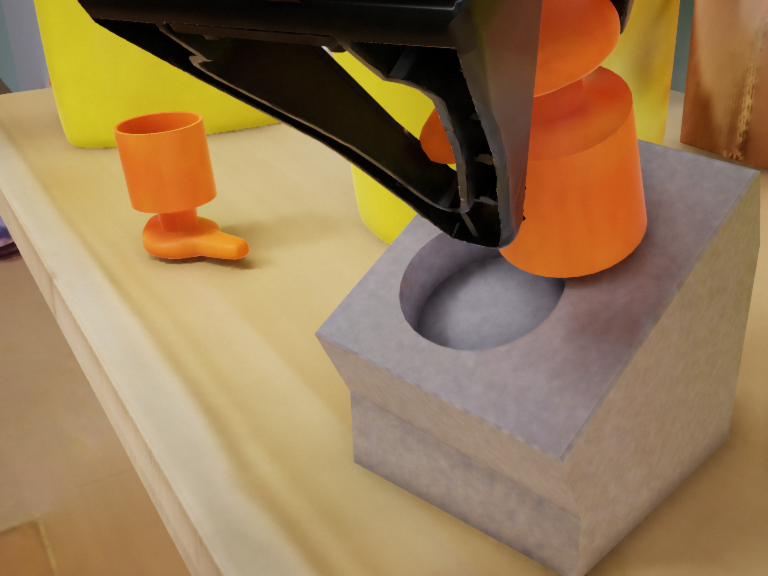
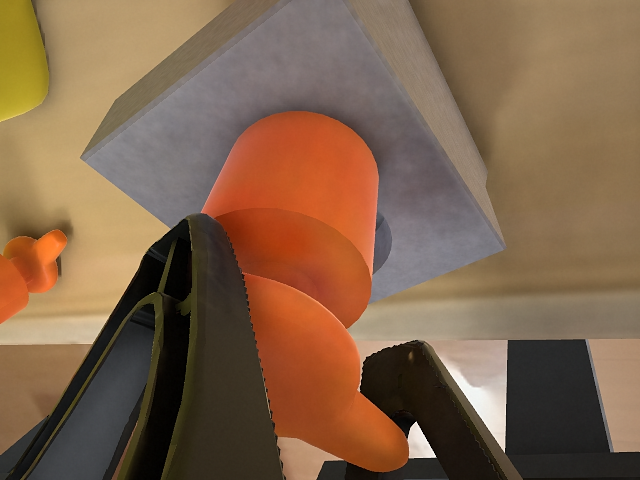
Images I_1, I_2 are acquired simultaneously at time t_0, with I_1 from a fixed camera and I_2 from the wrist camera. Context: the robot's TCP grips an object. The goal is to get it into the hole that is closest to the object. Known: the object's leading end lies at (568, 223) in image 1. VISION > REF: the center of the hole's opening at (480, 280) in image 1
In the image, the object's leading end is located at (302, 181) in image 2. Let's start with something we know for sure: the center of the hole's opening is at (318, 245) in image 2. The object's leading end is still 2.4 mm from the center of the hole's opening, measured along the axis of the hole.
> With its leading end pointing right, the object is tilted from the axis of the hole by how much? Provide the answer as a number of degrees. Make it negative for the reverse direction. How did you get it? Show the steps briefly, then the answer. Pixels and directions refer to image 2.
Leading end at (302, 181)
30 mm back along its center line: (283, 279)
If it were straight, that would be at (295, 289)
The difference has a component of 12.0 px left
At about 5.8 px/mm, that's 12.0 / 5.8 = 2.1 mm
Its back end leans asin(2.1 / 30) = 4° that way, so its leading end points right
Answer: 4

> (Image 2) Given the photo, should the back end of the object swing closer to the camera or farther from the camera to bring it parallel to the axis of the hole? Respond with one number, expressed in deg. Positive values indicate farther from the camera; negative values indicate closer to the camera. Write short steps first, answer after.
If it were straight, the object would be seen about 39° from end-on
It's seen about 34° from end-on
Its back end leans 39 - 34 = 5° closer to the camera, so its leading end points farther from the camera
Answer: 5

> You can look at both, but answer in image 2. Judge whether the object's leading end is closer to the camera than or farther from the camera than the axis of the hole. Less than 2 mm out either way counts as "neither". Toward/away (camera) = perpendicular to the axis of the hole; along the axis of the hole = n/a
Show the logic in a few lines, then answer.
Image 2: leading end at (302, 181), hole at (318, 245)
Image 1: leading end at (568, 223), hole at (480, 280)
Let g be the gap along the axis, d the offset away from image 2's camera, and s the offset to the right in image 2
s ≈ -4.3 mm
In image 2 it looks -13.8 mm out along the axis: 0.72 g + 0.69 d + 0.02 s = -13.8
In image 1 it looks 22.3 mm across the axis (right is positive): -1.0 d + 0.03 s = 22.3
Solving: g = 2.4 mm, d = -22.4 mm
Answer: closer

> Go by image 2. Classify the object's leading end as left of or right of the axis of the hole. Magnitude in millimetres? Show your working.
Leading end at (302, 181), hole at (318, 245)
Gap along the axis ≈ 2.4 mm
Pushed straight in, it lands at (302, 175)
Its miss has a component of 18.2 px left
Scale that way ≈ 4.2 px/mm
Offset = 18.2 / 4.2 = 4.3 mm
Answer: 4.3 mm left
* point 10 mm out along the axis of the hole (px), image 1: (470, 251)
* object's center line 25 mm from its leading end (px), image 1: (557, 131)
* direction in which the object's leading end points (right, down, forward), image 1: [0.23, 0.69, 0.69]
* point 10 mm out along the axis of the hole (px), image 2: (317, 275)
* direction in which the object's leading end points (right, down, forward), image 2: [0.08, -0.64, 0.76]
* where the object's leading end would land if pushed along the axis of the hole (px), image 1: (570, 231)

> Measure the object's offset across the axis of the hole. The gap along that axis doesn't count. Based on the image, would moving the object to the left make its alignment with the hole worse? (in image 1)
No

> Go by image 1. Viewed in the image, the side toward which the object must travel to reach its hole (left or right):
Left
